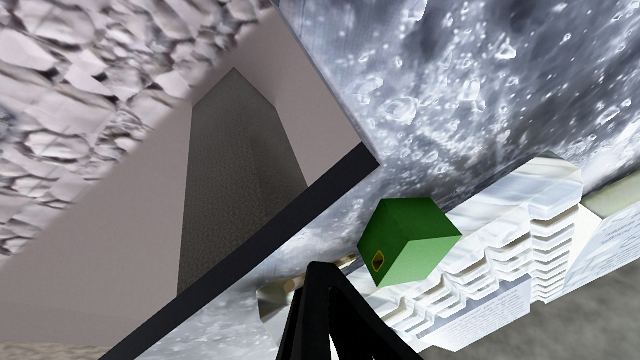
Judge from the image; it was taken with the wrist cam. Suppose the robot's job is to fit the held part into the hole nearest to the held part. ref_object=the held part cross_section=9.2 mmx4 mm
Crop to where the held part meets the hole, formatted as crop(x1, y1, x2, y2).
crop(310, 200, 410, 300)
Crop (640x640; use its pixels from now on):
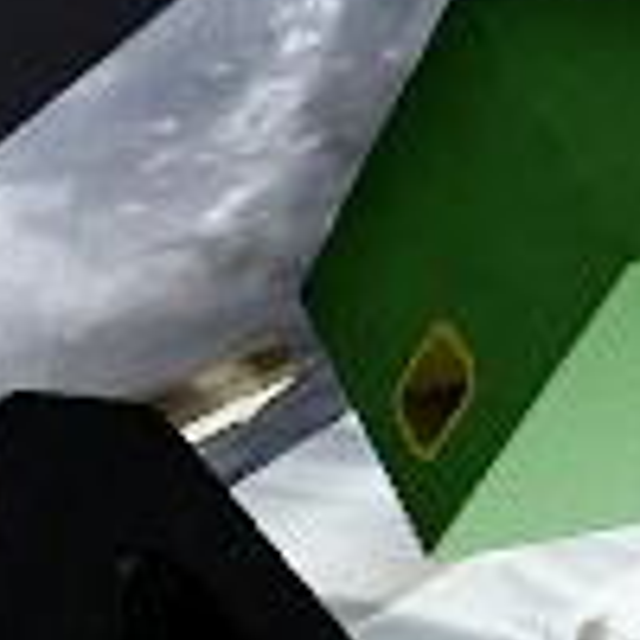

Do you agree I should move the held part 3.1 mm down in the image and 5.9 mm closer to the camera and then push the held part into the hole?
No. Tilt the held part's rear end 11 degrees up in the image and 20 degrees farther from the camera, pivoting on its leading end. Turn it 10 degrees counterclockwise, as seen from its rear end. Then make that move, and guide it straight in.

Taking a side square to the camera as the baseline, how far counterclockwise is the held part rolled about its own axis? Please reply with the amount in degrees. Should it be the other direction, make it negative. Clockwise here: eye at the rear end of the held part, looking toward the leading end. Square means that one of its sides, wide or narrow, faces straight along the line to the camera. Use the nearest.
12

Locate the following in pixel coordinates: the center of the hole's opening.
(433, 391)

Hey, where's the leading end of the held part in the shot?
(259, 376)

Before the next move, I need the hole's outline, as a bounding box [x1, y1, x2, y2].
[401, 333, 467, 448]

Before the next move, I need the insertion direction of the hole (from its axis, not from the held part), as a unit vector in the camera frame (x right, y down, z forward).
[0.92, 0.00, 0.39]

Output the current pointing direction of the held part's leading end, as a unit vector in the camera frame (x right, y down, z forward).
[0.70, -0.07, 0.71]

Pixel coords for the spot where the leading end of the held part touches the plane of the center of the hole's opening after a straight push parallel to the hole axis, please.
(391, 360)

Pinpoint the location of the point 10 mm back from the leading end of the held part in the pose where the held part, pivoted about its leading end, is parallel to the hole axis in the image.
(156, 389)
